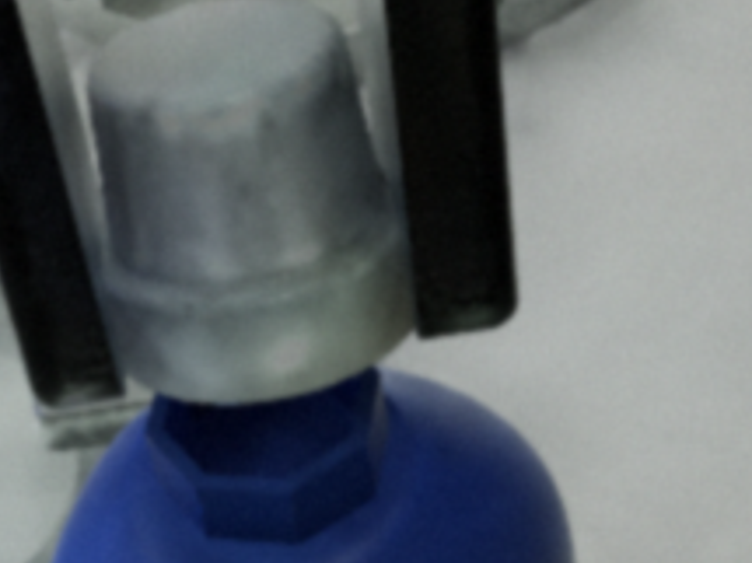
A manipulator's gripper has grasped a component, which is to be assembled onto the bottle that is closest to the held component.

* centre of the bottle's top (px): (261, 400)
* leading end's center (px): (266, 319)
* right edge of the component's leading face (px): (425, 286)
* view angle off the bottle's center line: 42 degrees
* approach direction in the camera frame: [0.22, 0.70, 0.68]
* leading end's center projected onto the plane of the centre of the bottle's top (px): (284, 406)
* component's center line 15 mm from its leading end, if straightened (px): (237, 178)

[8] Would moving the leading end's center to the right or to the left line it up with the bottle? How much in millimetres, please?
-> left, 1.7 mm

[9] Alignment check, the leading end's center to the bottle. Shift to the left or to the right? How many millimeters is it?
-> left, 1.7 mm

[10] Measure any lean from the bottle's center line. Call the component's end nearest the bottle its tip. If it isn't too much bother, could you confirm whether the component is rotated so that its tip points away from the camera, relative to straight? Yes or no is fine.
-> No

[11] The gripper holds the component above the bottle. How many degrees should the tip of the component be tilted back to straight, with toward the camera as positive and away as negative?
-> -14°
